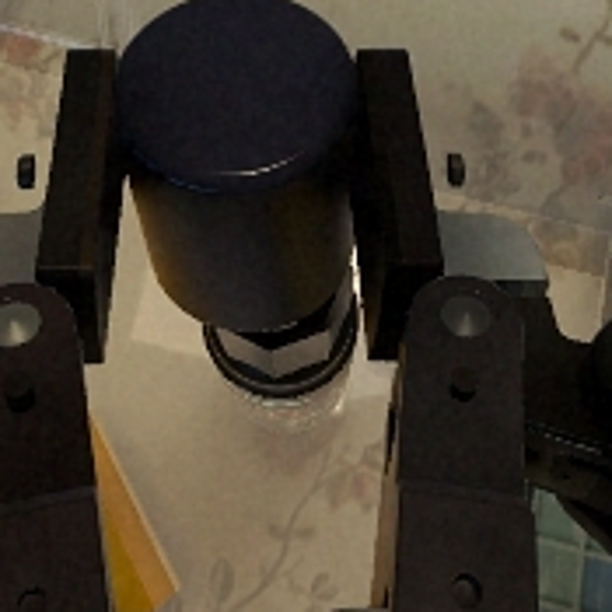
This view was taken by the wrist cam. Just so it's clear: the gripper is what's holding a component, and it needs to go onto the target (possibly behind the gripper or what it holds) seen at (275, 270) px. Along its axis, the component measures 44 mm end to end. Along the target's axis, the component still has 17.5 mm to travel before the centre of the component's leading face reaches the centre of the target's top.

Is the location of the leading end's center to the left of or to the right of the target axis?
left
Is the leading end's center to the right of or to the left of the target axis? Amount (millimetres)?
left, 3.3 mm
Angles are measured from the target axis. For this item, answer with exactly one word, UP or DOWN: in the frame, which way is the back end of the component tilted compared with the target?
UP
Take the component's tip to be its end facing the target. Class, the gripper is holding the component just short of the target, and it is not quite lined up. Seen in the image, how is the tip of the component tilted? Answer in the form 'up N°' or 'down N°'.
down 13°
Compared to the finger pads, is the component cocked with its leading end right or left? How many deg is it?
right, 5 degrees
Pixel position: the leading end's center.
[251, 234]
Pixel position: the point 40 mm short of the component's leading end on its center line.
[234, 95]
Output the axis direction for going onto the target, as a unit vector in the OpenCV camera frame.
[0.01, 0.41, 0.91]
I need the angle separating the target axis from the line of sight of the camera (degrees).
13 degrees
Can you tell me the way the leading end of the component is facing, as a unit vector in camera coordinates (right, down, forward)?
[0.03, 0.61, 0.79]
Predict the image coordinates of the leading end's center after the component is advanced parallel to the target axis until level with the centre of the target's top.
[256, 260]
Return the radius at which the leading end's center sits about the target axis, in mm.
3.8 mm
